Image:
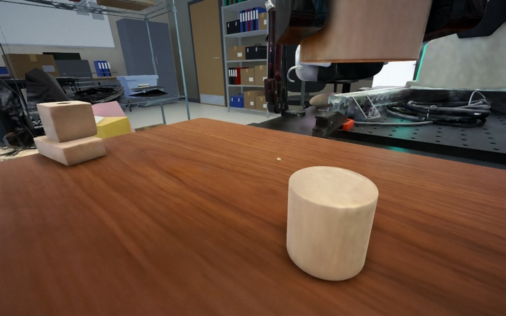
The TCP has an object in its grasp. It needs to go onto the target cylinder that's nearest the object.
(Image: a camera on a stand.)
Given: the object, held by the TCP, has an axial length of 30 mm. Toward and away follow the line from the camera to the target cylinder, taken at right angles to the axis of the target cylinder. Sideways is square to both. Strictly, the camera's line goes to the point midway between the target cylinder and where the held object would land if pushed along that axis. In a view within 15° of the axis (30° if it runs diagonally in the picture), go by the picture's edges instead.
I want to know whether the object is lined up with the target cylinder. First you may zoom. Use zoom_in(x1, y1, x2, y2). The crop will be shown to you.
zoom_in(190, 0, 490, 300)
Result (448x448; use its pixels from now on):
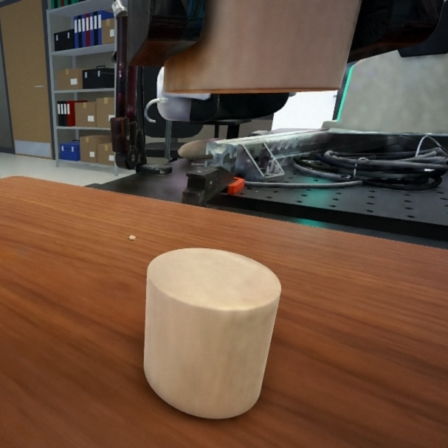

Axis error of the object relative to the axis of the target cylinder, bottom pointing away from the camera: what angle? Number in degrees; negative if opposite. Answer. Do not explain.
0

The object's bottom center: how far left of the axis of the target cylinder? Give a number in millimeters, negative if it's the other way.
-2.1

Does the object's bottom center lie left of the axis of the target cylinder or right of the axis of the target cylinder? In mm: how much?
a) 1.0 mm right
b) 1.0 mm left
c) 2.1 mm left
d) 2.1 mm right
d

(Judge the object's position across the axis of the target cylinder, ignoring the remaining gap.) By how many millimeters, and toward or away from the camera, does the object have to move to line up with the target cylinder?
2.2 mm away from the camera.

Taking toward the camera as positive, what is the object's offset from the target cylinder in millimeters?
2.2 mm
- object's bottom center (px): [243, 91]
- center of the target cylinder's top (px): [210, 272]
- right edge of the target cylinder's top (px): [281, 283]
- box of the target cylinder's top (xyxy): [146, 247, 281, 309]
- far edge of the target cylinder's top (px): [214, 248]
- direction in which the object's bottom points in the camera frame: [0.01, 0.93, 0.37]
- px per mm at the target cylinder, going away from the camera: 2.0
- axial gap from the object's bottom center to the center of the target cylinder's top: 38.2 mm
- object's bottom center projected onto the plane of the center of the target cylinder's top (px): [219, 278]
